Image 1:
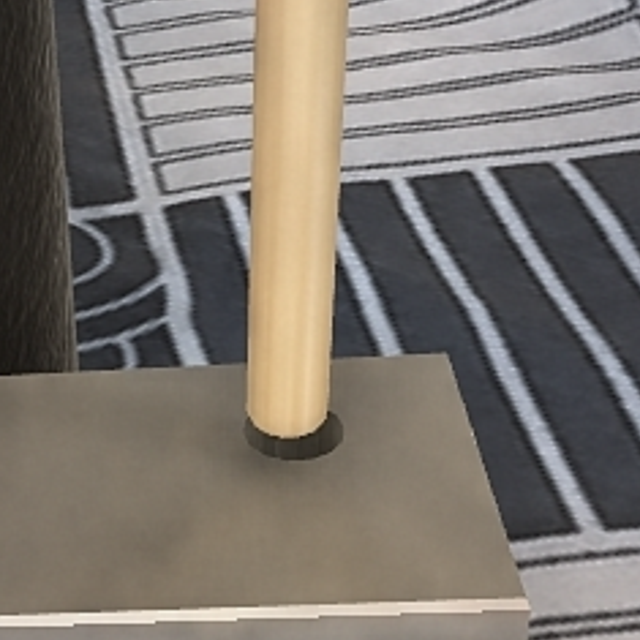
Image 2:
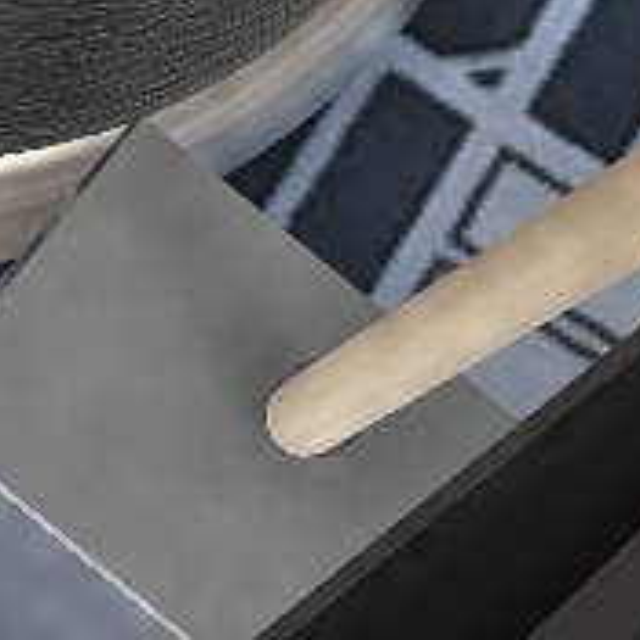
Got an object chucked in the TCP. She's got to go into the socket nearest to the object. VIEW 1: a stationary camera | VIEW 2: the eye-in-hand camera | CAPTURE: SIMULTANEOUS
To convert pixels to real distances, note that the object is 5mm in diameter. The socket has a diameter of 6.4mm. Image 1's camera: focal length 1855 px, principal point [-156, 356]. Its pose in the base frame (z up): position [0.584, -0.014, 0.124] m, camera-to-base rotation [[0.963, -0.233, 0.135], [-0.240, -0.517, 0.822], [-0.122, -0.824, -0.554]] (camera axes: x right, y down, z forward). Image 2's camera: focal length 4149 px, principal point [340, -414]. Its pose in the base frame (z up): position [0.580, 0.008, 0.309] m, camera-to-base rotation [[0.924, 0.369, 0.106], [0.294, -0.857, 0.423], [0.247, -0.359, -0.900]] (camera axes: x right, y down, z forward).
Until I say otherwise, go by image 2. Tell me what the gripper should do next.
Move the object 2 mm right and 1 mm up in the image. Then guide it straight in.
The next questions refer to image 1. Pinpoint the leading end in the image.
[286, 418]
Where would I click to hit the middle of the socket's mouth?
[293, 430]
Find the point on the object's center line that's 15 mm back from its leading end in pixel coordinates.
[294, 214]
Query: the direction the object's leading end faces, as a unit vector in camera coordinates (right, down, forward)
[0.11, 0.81, 0.58]
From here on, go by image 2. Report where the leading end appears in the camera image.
[301, 418]
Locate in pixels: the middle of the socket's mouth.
[318, 408]
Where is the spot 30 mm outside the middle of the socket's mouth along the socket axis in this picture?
[444, 313]
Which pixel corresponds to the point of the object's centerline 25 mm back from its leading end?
[402, 355]
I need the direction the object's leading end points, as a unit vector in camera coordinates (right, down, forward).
[-0.24, 0.33, 0.91]
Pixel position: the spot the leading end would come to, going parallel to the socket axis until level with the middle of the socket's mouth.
[292, 425]
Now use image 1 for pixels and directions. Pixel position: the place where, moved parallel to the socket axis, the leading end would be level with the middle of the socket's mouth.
[286, 449]
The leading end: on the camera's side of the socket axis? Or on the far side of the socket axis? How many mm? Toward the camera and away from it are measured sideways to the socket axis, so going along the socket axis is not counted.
camera's side, 2 mm
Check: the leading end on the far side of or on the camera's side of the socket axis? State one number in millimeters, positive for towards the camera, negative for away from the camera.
2
